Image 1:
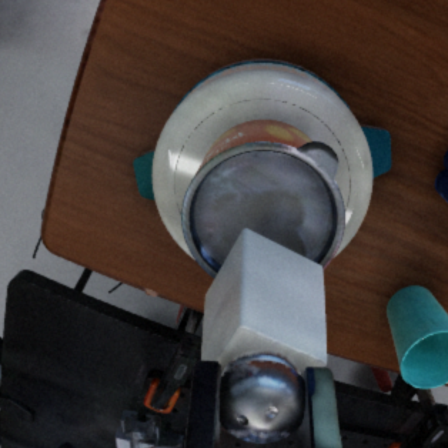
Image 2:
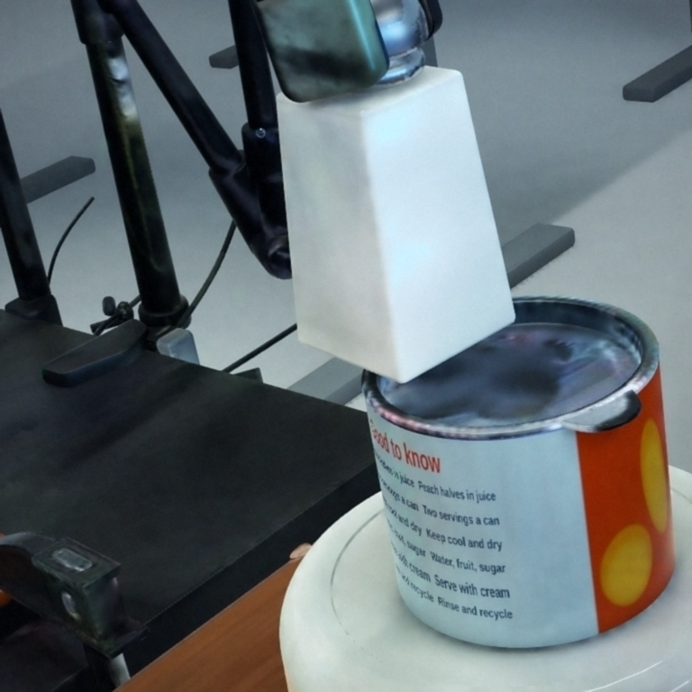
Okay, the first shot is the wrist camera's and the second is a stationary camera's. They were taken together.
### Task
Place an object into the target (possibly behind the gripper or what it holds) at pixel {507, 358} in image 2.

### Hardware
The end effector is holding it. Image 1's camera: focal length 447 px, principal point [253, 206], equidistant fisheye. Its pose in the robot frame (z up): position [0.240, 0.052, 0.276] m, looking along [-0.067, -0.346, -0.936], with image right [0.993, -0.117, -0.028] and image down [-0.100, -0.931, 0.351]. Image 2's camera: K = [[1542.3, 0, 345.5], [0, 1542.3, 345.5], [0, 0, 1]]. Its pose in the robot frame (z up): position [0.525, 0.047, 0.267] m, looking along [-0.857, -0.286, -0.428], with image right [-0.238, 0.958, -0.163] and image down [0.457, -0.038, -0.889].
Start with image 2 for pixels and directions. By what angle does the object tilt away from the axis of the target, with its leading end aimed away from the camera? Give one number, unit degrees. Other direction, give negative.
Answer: +1

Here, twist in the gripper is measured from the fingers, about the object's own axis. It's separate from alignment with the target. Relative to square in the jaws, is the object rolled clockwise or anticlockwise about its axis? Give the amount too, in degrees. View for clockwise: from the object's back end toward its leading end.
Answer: 24° clockwise

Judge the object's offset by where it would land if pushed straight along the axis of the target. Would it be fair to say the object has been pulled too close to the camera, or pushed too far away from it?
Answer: pushed

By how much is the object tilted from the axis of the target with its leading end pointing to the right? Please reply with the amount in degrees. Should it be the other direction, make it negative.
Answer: -1

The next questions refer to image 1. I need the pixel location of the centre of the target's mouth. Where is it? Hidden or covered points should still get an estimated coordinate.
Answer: [263, 223]

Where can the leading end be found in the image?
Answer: [263, 281]

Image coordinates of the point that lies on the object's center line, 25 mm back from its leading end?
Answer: [262, 315]

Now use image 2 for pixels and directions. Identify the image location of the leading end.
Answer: [406, 333]

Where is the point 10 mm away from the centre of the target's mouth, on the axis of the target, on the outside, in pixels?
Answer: [502, 317]

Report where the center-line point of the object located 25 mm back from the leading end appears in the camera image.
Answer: [392, 229]

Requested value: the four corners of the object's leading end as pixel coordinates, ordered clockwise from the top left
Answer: [296, 344], [410, 285], [519, 321], [402, 387]

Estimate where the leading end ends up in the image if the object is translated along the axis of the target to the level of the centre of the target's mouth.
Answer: [410, 357]

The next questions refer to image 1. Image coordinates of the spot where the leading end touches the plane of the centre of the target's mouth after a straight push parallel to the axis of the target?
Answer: [263, 273]

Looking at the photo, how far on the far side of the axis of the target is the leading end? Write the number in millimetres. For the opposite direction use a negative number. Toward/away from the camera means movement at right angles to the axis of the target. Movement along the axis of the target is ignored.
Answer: +22.3
